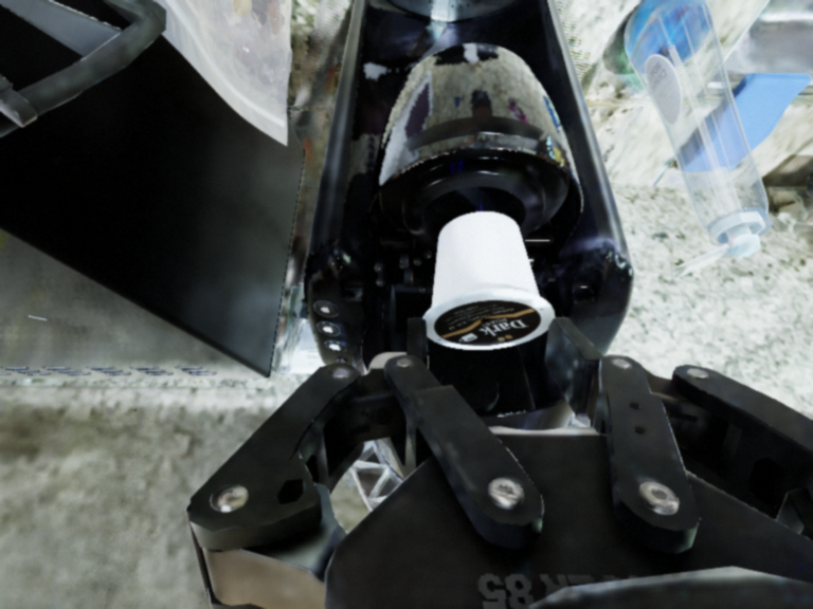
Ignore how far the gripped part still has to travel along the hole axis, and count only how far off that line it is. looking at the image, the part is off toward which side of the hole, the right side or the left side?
the right side

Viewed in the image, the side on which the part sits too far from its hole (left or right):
Right

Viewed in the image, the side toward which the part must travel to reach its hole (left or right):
Left

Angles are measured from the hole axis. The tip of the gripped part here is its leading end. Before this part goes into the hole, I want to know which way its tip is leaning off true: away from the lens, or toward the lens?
Away from the lens

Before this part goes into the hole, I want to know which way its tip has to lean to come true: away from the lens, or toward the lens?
Toward the lens

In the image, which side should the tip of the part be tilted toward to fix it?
Right

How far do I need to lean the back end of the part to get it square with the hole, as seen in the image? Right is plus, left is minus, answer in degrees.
-1.6°

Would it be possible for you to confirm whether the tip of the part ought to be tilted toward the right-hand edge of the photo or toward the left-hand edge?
It ought to be tilted toward the right-hand edge.
